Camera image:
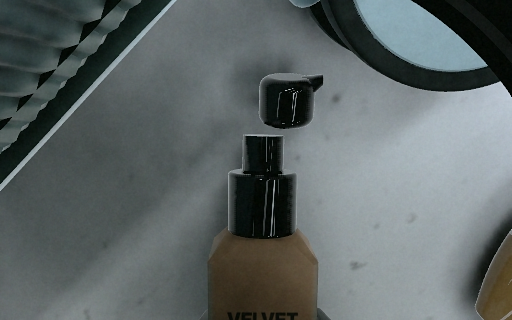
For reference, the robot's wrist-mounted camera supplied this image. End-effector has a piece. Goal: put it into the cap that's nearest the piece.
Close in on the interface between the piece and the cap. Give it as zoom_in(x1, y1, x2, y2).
zoom_in(190, 90, 380, 280)
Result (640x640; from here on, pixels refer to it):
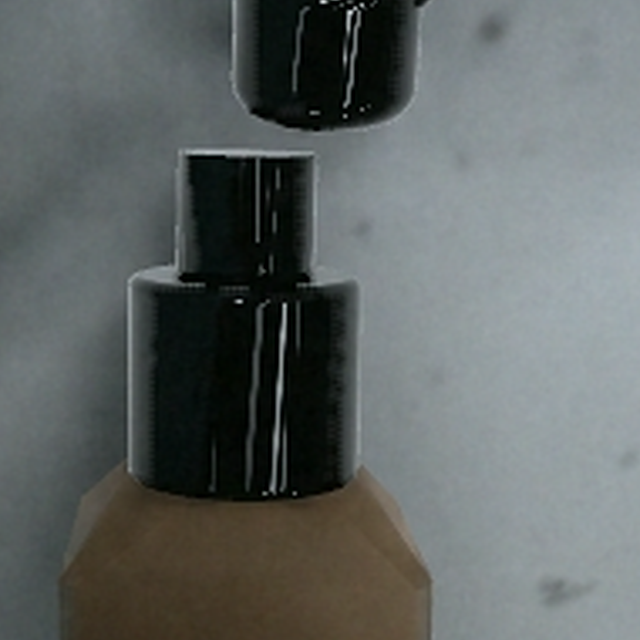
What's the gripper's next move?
Swing the piece's back end 15° away from the camera, pivoting on its leading end. Move the piece 6 mm right and 2 mm away from the camera. Then slide it straight in.
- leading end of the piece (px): [247, 152]
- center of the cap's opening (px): [322, 111]
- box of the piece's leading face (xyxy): [178, 149, 317, 155]
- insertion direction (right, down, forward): [0.02, -0.94, -0.35]
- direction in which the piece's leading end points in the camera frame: [0.01, -1.00, -0.10]
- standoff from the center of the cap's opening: 3 mm
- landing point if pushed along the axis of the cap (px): [248, 114]
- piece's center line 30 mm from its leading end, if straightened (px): [237, 478]
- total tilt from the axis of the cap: 15°
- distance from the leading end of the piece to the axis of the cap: 6 mm
